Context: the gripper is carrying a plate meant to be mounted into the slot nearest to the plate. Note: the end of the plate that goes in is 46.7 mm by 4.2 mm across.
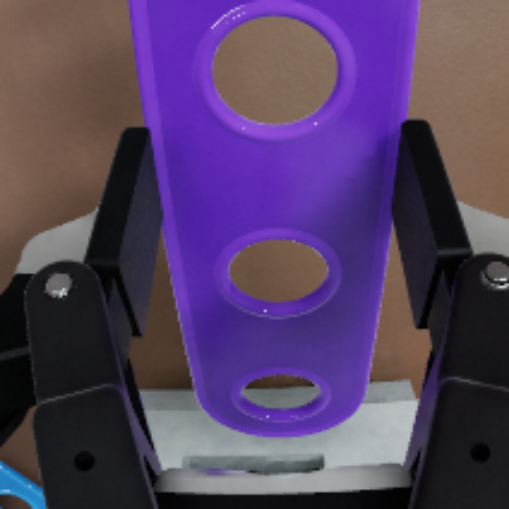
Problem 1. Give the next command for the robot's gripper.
Tilt the plate's rear end 4.3 degrees nearer to the camera, pivoting on its leading end. Shift the plate 11.3 mm to the left and 5.5 mm nearer to the camera. Then push it straight in.
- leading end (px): (281, 434)
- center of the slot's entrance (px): (252, 465)
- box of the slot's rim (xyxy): [180, 452, 325, 475]
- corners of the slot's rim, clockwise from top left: (181, 455), (324, 452), (325, 472), (180, 475)
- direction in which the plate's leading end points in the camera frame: [-0.02, 0.80, 0.60]
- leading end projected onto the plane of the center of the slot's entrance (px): (282, 447)
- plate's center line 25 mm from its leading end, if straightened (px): (279, 399)
